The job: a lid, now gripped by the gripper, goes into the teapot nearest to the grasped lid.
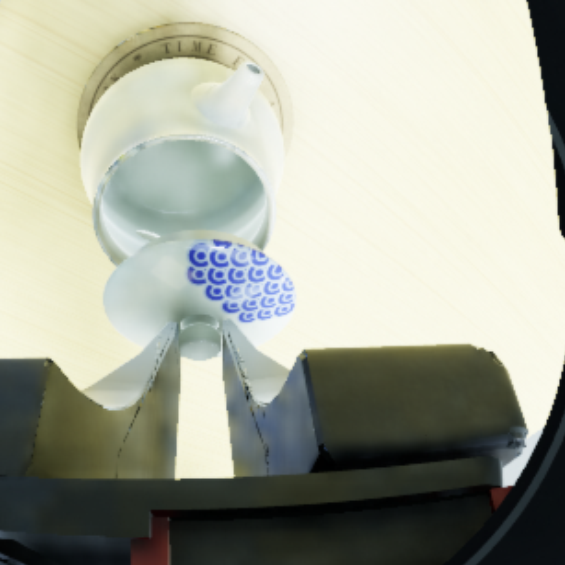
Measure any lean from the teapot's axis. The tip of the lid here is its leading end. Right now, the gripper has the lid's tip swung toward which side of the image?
Right

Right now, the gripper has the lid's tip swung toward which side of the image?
Right

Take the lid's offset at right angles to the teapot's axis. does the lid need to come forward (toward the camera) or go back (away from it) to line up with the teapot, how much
forward, 18 mm

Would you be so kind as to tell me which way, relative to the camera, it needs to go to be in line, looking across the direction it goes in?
Toward the camera

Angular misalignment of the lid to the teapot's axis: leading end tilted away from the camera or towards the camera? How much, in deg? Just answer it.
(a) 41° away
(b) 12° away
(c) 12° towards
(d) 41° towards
c

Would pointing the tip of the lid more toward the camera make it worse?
Yes
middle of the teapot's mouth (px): (184, 220)
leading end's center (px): (199, 281)
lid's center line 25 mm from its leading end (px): (199, 343)
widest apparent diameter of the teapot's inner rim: 172 px
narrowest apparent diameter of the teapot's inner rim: 147 px
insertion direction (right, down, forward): [-0.11, -0.70, 0.70]
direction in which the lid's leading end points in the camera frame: [-0.05, -0.84, 0.54]
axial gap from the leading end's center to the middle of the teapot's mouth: 11 mm
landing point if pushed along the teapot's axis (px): (197, 263)
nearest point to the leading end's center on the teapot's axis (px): (185, 237)
